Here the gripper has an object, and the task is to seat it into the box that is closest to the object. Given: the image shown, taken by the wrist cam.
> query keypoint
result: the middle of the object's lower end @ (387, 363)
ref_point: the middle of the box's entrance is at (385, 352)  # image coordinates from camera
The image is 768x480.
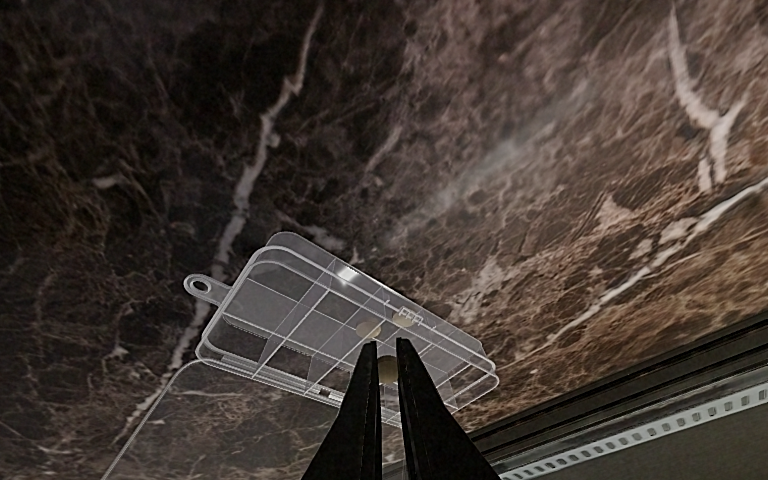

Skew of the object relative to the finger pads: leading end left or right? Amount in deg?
0°
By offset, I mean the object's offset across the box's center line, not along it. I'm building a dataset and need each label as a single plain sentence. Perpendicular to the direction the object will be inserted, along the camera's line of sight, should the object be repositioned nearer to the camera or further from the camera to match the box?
It should be repositioned nearer to the camera.
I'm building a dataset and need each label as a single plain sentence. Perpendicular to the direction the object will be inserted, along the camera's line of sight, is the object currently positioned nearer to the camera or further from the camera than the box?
It is positioned further from the camera.
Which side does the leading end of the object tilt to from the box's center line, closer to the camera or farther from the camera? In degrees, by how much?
12° farther
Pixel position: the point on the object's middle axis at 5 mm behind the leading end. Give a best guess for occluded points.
(387, 373)
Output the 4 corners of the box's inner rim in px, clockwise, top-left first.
(341, 360), (386, 319), (431, 343), (385, 378)
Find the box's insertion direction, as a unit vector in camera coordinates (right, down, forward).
[-0.06, -0.49, 0.87]
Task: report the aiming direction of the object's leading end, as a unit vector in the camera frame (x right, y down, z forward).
[-0.04, -0.30, 0.95]
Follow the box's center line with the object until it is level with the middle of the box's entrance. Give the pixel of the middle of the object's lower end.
(386, 358)
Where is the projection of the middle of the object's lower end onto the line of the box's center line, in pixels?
(386, 357)
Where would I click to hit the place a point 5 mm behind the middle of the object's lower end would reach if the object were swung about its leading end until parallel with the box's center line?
(387, 375)
